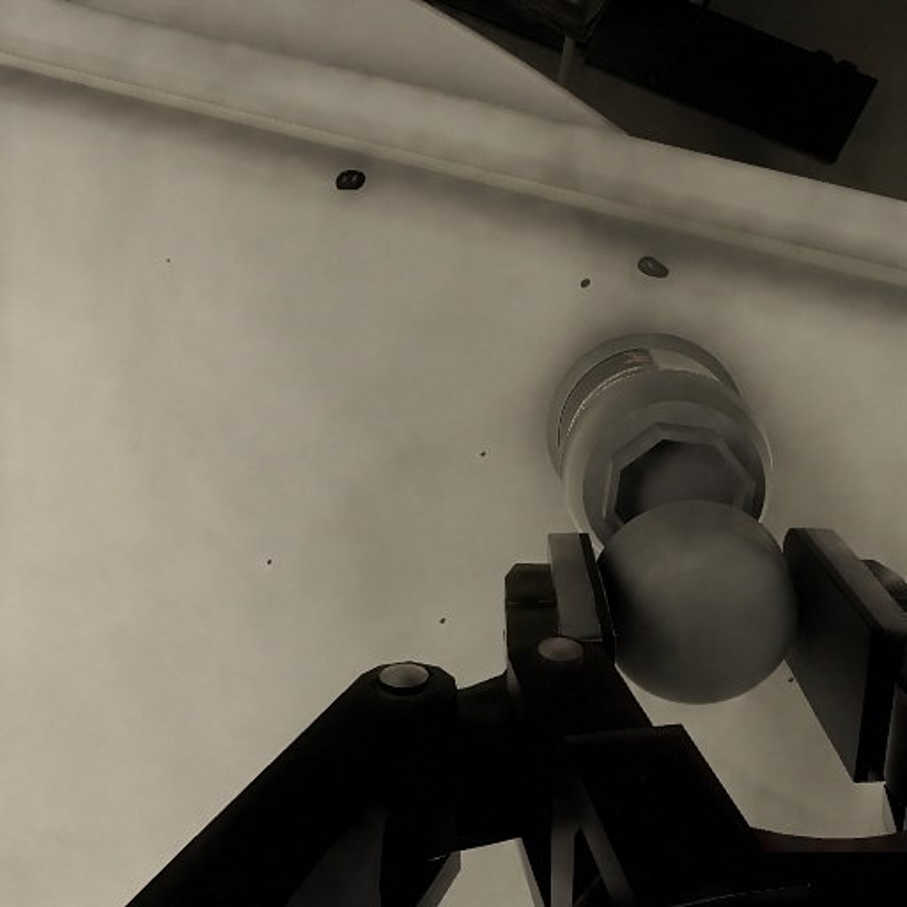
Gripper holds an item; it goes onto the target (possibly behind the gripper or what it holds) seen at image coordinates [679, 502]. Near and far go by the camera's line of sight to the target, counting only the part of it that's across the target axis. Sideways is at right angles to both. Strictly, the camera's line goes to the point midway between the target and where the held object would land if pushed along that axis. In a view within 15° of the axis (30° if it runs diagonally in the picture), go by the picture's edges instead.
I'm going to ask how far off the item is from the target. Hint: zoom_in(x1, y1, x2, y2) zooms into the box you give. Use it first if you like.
zoom_in(440, 370, 850, 780)
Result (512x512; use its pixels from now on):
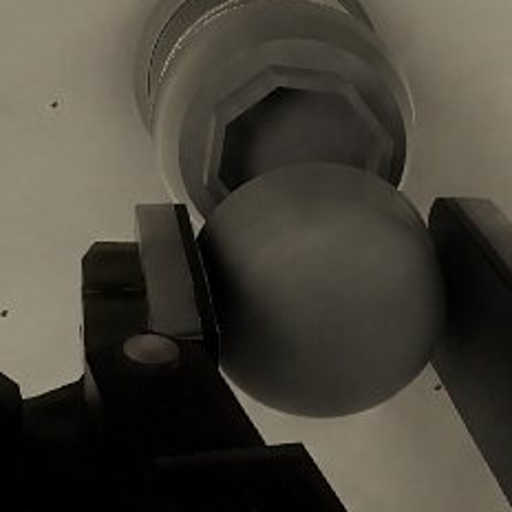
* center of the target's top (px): x=298, y=166
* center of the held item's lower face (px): x=310, y=278
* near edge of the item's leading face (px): x=266, y=172
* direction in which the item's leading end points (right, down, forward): [0.02, -0.32, 0.95]
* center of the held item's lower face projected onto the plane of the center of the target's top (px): x=300, y=252

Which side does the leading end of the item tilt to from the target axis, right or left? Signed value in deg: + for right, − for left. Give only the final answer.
-1

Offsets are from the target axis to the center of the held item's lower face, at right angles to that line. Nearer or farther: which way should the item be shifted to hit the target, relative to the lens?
Nearer

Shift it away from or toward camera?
Toward

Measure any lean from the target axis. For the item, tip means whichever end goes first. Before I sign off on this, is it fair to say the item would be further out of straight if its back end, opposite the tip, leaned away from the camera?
Yes

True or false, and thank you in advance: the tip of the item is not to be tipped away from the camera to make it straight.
False
